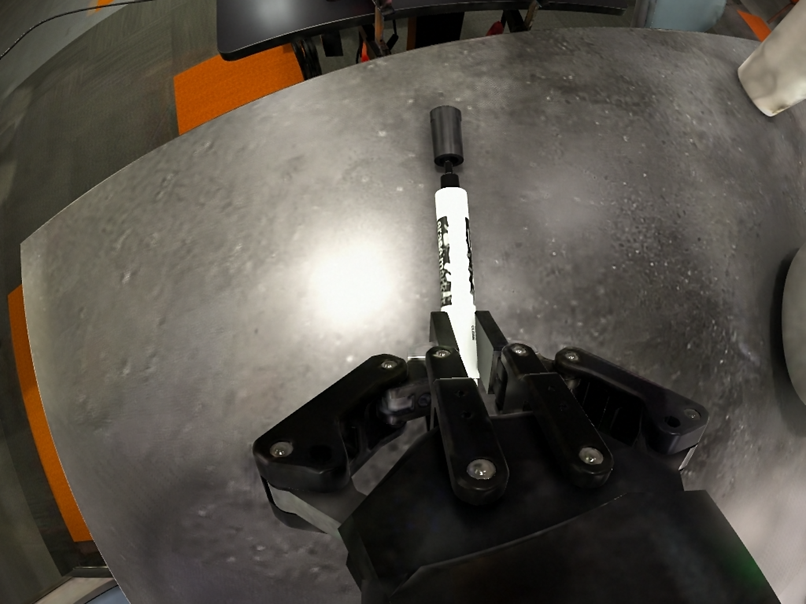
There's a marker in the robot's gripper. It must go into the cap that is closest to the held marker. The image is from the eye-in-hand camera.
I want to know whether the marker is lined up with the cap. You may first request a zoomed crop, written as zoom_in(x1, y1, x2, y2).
zoom_in(390, 140, 490, 240)
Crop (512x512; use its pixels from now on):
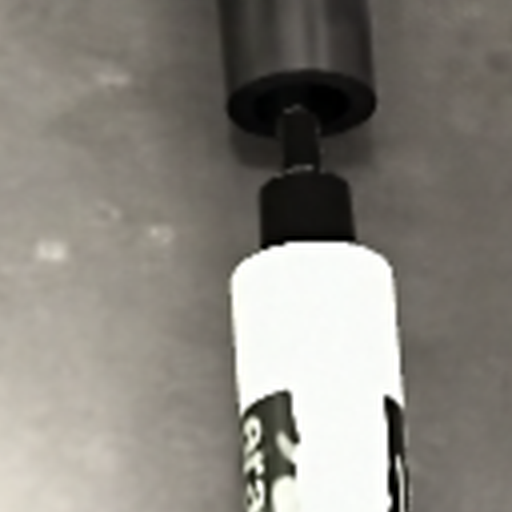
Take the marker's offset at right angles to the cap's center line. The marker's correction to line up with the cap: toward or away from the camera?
Away
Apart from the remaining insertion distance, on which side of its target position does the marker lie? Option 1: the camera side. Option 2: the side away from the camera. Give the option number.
1
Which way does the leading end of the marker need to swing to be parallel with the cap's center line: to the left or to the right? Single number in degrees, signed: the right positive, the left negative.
0.6
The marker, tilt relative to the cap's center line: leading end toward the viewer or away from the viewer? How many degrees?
Away, 5.2°
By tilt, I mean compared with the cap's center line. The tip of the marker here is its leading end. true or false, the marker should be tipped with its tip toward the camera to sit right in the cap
true
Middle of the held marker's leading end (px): (296, 104)
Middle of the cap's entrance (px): (301, 106)
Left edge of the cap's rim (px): (251, 109)
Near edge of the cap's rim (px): (299, 82)
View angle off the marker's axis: 56.8°
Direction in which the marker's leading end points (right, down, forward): [-0.02, -0.98, 0.21]
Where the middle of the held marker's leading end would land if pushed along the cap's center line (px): (295, 83)
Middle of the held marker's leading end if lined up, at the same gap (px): (303, 126)
